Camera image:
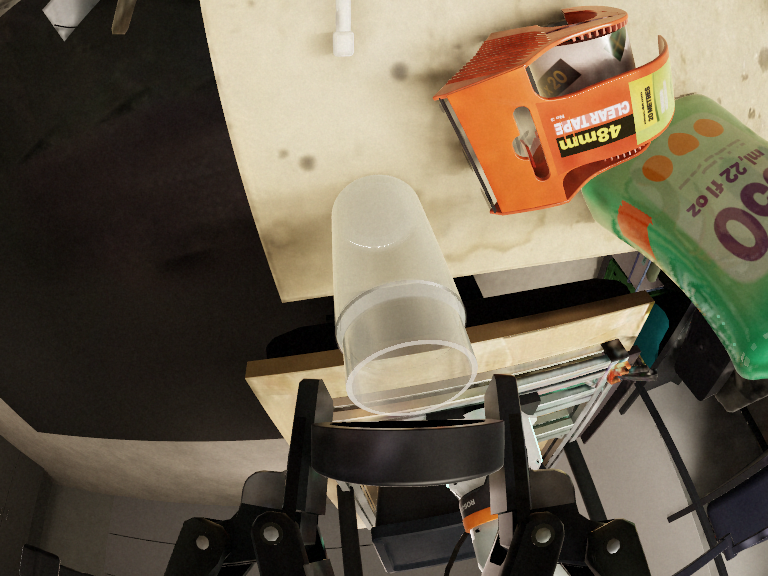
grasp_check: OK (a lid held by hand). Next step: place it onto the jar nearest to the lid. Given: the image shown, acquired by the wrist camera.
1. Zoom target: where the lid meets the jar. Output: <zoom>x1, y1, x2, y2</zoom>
<zoom>270, 236, 610, 576</zoom>
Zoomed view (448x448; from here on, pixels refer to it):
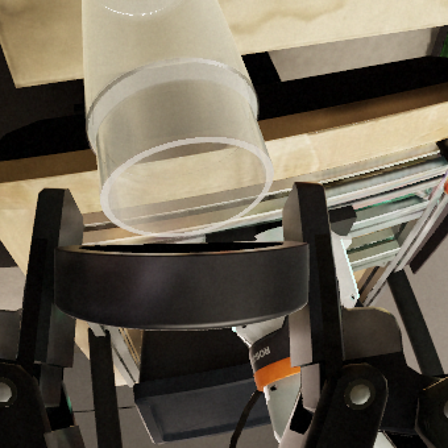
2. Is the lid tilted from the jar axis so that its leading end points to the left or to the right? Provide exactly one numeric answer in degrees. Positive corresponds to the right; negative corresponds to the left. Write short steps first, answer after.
Leading end at (181, 247)
10 mm back along its center line: (181, 295)
If it were straight, that would be at (189, 291)
The difference has a component of 9.0 px to the left
At about 5.1 px/mm, that's 9.0 / 5.1 = 1.8 mm
Its back end leans asin(1.8 / 10) = 10° that way, so its leading end points to the right
Final answer: 10
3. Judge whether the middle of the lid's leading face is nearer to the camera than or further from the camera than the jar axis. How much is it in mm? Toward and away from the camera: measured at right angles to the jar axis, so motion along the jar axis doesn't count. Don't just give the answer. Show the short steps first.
Leading end at (181, 247), jar at (188, 194)
Gap along the axis ≈ 16.1 mm
Pushed straight on, it lands at (169, 183)
Its miss has a component of 13.9 px nearer to the camera
Scale that way ≈ 2.39 px/mm
Offset = 13.9 / 2.39 = 5.8 mm
Final answer: Nearer, 5.8 mm
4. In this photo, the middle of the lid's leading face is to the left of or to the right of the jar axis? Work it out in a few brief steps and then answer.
Leading end at (181, 247), jar at (188, 194)
Gap along the axis ≈ 16.1 mm
Pushed straight on, it lands at (169, 183)
Its miss has a component of 16.8 px to the left
Scale that way ≈ 4.42 px/mm
Offset = 16.8 / 4.42 = 3.8 mm
Final answer: Left
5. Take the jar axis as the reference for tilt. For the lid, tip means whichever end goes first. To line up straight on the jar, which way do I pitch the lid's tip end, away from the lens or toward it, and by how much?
Away from the lens, 29°
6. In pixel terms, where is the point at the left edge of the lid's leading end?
(58, 245)
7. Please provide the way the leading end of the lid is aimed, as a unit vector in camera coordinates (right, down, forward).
[-0.01, -0.95, 0.32]
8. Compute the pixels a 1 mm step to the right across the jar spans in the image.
4.3
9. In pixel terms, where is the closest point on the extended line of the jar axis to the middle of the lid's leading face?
(201, 255)
